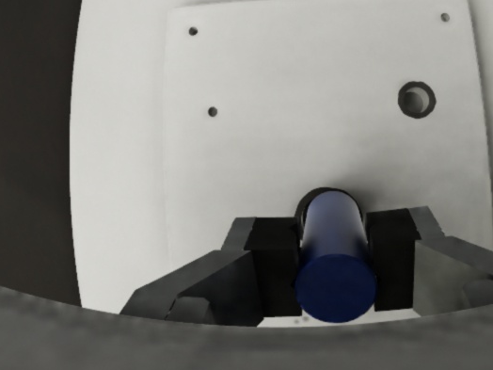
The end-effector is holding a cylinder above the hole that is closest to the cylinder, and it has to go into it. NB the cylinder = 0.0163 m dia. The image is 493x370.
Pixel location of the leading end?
(333, 215)
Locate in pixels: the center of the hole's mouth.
(328, 221)
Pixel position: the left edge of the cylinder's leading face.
(307, 215)
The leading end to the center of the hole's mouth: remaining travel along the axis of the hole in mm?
Can't tell exactly from nearly end-on: roughly 0 to 12 mm. A side view would help.
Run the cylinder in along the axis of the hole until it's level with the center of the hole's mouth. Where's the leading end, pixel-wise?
(333, 214)
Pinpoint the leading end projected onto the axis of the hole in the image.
(328, 222)
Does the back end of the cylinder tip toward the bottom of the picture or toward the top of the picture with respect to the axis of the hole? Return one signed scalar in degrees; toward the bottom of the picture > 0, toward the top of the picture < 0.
10
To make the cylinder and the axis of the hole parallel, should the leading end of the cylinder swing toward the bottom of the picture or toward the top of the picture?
down
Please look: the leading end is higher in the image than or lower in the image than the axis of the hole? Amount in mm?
2.3 mm higher
